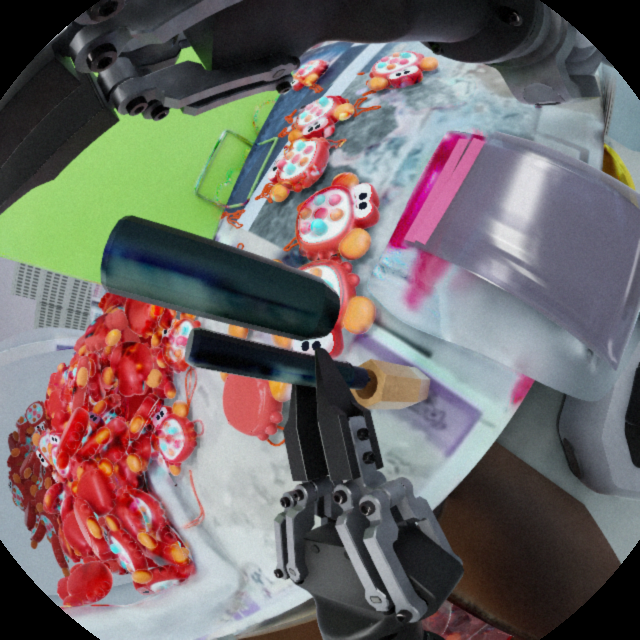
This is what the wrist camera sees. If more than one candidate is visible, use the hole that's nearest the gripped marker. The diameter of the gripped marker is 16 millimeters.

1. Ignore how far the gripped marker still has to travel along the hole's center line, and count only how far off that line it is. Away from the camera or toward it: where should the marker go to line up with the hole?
Away from it
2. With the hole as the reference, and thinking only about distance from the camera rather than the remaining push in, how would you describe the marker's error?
Closer to the camera than the target
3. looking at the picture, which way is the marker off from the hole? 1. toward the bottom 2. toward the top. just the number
2
